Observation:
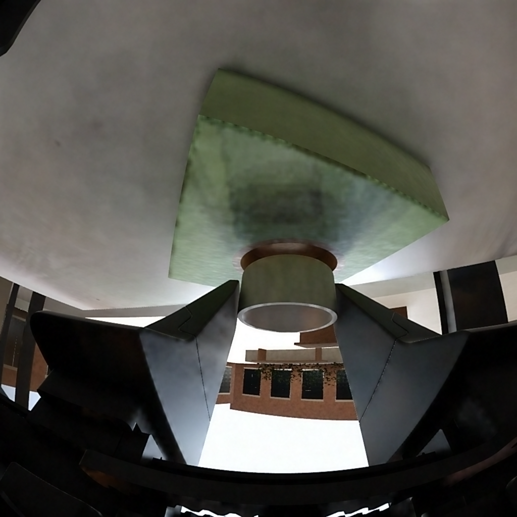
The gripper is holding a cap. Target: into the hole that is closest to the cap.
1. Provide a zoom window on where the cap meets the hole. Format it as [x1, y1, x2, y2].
[200, 180, 380, 360]
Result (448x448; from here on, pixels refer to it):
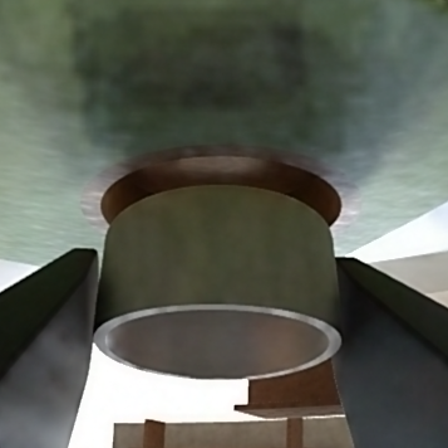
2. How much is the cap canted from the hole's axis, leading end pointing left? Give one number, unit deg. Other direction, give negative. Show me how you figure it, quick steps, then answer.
Leading end at (219, 238)
10 mm back along its center line: (218, 293)
If it were straight, that would be at (218, 295)
The difference has a component of 0.0 px right
At about 6.2 px/mm, that's 0.0 / 6.2 = 0.0 mm
Its rear end leans asin(0.0 / 10) = 0° that way
Answer: 0
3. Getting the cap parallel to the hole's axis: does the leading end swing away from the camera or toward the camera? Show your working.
Leading end at (219, 238)
10 mm back along its center line: (218, 293)
If it were straight, that would be at (218, 295)
The difference has a component of 1.6 px toward the camera
At about 1.77 px/mm, that's 1.6 / 1.77 = 0.9 mm
Its rear end leans asin(0.9 / 10) = 5° that way, so its leading end points away from the camera
Answer: toward
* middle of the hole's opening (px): (221, 215)
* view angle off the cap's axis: 63°
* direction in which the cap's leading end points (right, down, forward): [0.07, -0.86, 0.50]
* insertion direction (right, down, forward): [0.06, -0.90, 0.42]
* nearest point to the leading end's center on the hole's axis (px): (221, 237)
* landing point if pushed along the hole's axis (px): (219, 216)
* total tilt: 5°
